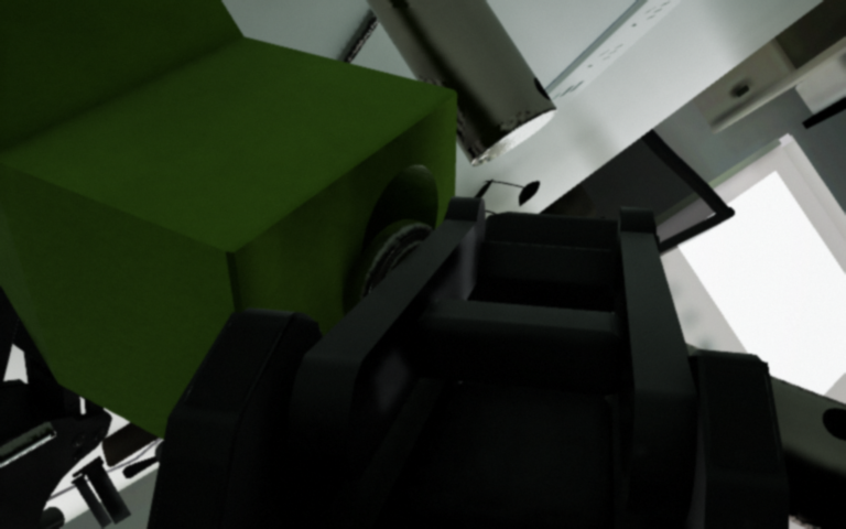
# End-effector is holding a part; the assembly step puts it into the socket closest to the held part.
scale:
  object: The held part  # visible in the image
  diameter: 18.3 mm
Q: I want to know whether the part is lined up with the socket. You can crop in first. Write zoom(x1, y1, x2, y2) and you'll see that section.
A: zoom(220, 159, 590, 529)
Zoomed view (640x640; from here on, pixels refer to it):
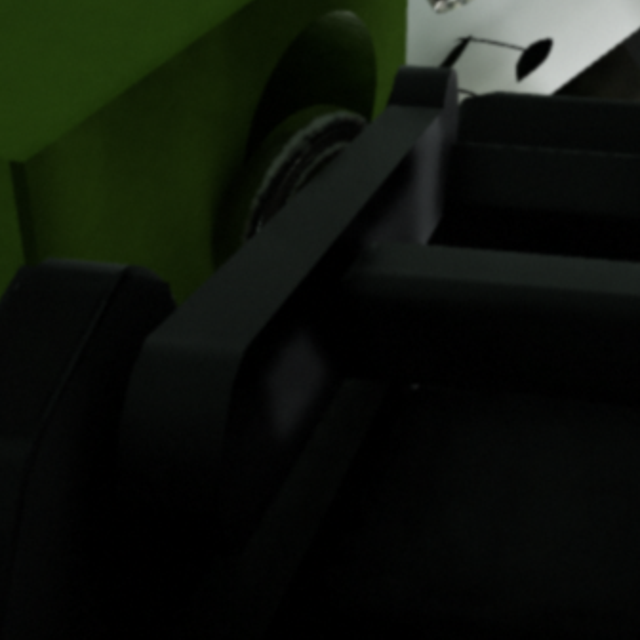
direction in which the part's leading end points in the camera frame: [-0.81, -0.32, 0.50]
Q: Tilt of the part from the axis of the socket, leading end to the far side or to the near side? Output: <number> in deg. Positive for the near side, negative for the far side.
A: -4.0
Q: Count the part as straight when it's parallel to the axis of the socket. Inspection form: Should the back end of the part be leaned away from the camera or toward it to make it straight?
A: The back end should be leaned 4.0° away from the camera.
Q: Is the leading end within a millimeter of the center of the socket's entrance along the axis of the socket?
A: yes
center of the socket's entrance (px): (313, 129)
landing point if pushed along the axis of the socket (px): (278, 208)
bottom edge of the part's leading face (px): (246, 320)
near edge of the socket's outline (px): (256, 106)
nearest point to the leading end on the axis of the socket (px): (323, 133)
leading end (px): (288, 212)
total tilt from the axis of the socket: 4.4°
